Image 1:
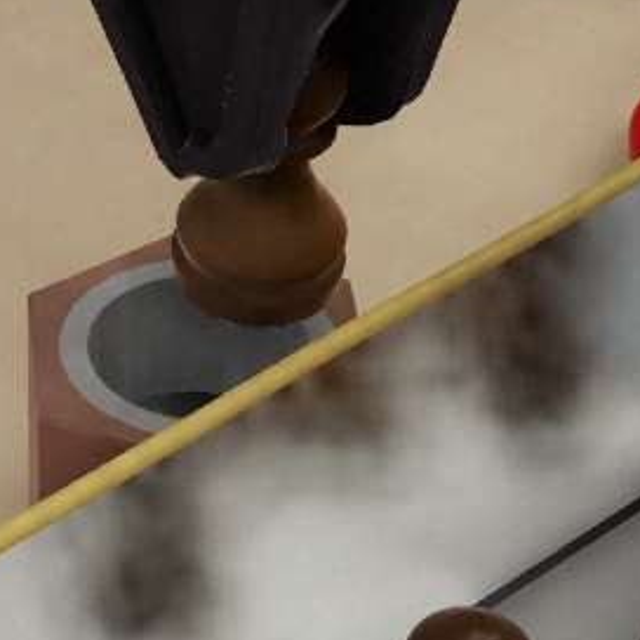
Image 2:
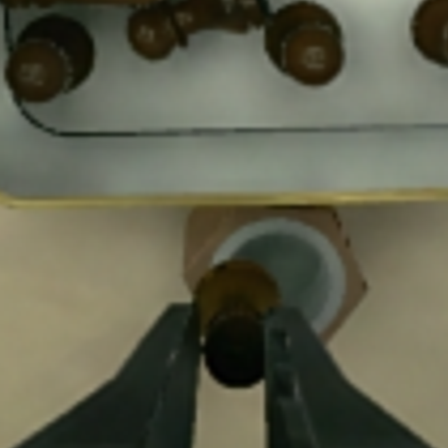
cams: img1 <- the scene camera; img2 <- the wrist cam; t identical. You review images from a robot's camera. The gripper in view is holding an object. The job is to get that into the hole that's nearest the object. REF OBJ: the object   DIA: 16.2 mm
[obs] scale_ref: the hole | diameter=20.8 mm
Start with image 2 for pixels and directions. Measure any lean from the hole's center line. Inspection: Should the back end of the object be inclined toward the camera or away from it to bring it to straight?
The back end should be inclined 4° away from the camera.

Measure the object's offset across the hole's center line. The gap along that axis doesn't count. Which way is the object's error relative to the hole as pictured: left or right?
Left
